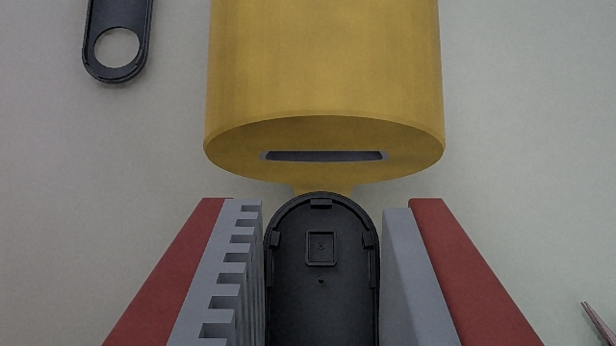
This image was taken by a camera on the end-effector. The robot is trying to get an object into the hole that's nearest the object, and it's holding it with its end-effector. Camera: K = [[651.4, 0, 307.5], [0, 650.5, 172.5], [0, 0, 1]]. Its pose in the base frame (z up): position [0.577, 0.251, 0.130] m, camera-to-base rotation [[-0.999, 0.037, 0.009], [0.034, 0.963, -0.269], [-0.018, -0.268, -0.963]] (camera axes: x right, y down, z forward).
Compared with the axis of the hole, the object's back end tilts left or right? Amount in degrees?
Left, 0.1°

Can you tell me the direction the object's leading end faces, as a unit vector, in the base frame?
[-0.04, -1.00, -0.02]

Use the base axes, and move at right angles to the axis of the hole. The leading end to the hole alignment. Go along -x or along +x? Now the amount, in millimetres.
-x, 0.4 mm

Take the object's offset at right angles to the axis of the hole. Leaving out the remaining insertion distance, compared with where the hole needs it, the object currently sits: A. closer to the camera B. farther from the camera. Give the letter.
A

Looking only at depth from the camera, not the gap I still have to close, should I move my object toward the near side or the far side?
Toward the far side.

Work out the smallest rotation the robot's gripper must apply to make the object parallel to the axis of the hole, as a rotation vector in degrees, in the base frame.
[-1, 0, 0]

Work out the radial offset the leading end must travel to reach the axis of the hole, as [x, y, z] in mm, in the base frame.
[-0.4, 0.0, -4.6]

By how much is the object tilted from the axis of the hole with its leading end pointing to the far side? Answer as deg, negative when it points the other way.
1.4

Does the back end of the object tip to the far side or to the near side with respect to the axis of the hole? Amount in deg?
Near side, 1.4°

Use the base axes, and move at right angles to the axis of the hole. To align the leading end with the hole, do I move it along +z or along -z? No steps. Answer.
-z

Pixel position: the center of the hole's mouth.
(323, 156)

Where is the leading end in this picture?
(321, 191)

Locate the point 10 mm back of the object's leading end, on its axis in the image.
(320, 271)

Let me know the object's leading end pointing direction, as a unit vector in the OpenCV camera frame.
[0.01, -0.96, 0.29]

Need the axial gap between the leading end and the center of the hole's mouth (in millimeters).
5.9 mm

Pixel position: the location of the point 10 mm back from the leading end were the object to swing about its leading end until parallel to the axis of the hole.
(321, 271)

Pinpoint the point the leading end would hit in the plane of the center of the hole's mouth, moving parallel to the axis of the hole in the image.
(321, 146)
